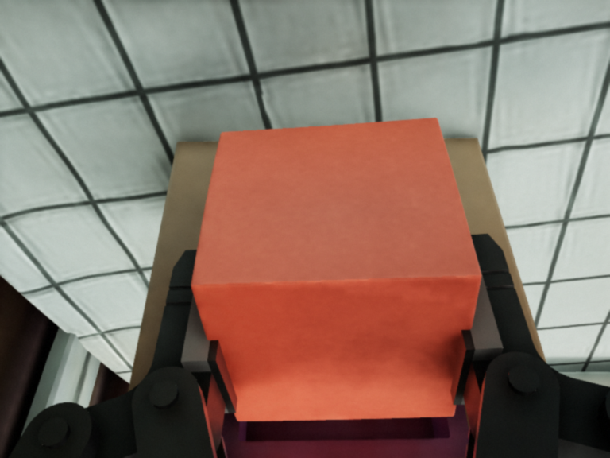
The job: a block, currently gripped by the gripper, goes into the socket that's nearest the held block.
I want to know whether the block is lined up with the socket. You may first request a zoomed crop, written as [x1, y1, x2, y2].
[160, 88, 530, 458]
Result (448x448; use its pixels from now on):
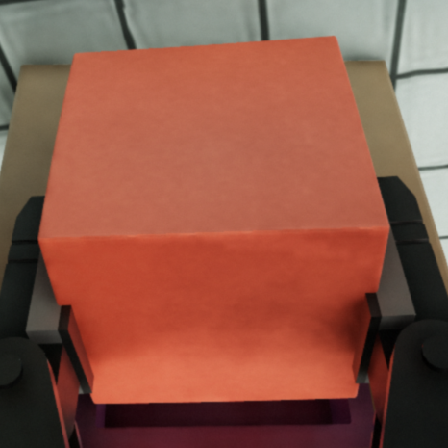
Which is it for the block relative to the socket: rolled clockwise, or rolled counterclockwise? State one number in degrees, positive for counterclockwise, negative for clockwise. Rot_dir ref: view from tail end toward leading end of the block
-1
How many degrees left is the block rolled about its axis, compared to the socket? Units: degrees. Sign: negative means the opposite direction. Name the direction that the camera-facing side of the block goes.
1
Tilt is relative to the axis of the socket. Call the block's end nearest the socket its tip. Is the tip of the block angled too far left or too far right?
Too far right
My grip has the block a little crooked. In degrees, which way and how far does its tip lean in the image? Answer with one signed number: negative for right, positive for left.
-5°
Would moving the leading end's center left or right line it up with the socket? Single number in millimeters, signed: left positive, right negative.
0
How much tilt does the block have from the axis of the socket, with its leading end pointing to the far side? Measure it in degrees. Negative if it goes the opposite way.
-6
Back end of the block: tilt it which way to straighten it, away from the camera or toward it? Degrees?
Toward the camera, 6°
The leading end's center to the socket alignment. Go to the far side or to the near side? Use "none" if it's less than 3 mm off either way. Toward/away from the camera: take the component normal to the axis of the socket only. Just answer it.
none
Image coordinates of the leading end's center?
(218, 299)
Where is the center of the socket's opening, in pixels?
(218, 315)
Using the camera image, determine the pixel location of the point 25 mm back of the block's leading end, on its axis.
(213, 222)
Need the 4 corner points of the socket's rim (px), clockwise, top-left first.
(107, 226), (318, 223), (353, 424), (95, 427)
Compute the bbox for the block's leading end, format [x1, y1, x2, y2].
[92, 212, 358, 408]
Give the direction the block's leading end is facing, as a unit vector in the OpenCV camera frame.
[0.09, 0.72, 0.69]
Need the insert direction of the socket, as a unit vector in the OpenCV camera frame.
[0.00, 0.64, 0.77]
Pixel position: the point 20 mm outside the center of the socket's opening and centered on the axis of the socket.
(222, 266)
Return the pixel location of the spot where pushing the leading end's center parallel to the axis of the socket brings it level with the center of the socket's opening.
(217, 312)
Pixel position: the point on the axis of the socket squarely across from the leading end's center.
(219, 302)
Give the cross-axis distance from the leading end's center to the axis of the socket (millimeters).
1
